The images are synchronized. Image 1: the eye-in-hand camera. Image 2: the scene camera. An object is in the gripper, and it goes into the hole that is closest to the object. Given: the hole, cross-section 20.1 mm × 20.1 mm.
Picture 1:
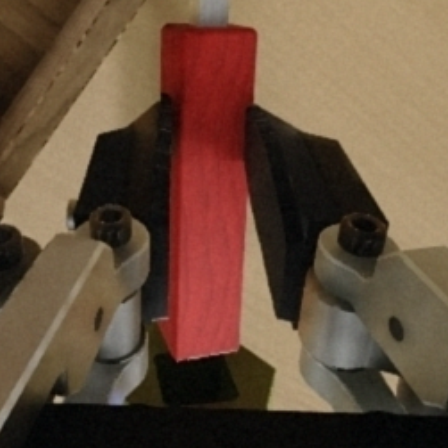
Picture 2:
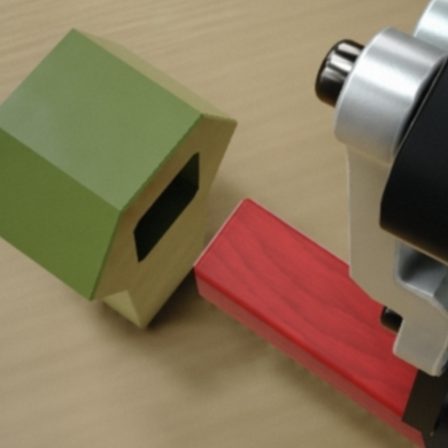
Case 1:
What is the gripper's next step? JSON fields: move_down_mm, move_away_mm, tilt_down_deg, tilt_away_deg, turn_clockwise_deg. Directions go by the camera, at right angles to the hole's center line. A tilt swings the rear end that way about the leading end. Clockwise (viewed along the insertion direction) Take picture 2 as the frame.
{"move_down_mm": 0.0, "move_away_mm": 0.1, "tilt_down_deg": 0, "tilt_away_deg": -1, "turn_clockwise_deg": 6}

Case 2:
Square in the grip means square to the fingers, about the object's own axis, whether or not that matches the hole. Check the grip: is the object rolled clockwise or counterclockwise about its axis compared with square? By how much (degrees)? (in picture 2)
Counterclockwise, 17°
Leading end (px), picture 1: (196, 337)
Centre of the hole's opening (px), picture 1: (194, 375)
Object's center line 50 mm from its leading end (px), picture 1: (203, 158)
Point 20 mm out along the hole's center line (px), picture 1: (197, 311)
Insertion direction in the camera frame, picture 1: [-0.02, 0.97, 0.26]
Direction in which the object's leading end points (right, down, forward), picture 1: [-0.01, 0.97, 0.25]
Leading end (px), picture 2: (218, 243)
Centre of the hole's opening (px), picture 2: (168, 208)
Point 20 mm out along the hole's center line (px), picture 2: (252, 266)
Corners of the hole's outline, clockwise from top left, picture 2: (199, 147), (199, 191), (138, 265), (132, 228)
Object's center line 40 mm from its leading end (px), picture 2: (395, 363)
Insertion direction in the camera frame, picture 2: [-0.81, -0.55, 0.18]
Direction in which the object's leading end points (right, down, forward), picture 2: [-0.82, -0.55, 0.17]
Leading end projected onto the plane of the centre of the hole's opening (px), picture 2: (168, 208)
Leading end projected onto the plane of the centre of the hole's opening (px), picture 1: (194, 375)
